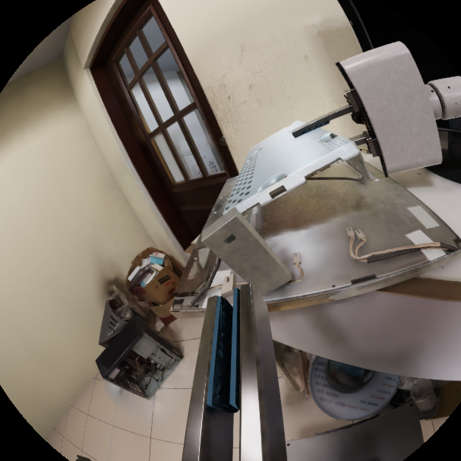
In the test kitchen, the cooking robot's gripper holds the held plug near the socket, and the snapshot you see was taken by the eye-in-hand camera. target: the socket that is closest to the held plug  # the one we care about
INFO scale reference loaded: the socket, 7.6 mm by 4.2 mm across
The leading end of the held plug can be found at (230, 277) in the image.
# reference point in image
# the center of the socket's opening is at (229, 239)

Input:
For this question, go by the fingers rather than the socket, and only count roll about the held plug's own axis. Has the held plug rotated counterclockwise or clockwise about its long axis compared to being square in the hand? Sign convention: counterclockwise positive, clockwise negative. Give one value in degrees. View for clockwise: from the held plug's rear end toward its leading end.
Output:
3
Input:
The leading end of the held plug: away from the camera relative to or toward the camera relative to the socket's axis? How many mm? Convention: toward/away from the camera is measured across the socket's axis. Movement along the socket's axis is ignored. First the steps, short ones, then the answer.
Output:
Leading end at (230, 277), socket at (229, 239)
Gap along the axis ≈ 28.0 mm
Pushed straight in, it lands at (228, 246)
Its miss has a component of 7.0 px away from the camera
Scale that way ≈ 1.31 px/mm
Offset = 7.0 / 1.31 = 5.3 mm
Answer: away, 5.3 mm
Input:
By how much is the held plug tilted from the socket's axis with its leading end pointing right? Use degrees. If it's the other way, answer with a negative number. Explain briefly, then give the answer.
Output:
Leading end at (230, 277)
10 mm back along its center line: (228, 289)
If it were straight, that would be at (231, 291)
The difference has a component of 2.2 px left
At about 2.07 px/mm, that's 2.2 / 2.07 = 1.1 mm
Its rear end leans asin(1.1 / 10) = 6° that way, so its leading end points right
Answer: 6
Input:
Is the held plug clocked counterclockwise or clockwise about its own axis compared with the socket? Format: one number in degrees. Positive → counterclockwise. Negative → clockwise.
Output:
-7
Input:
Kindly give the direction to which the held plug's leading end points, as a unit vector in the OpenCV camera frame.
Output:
[0.05, -0.44, 0.90]
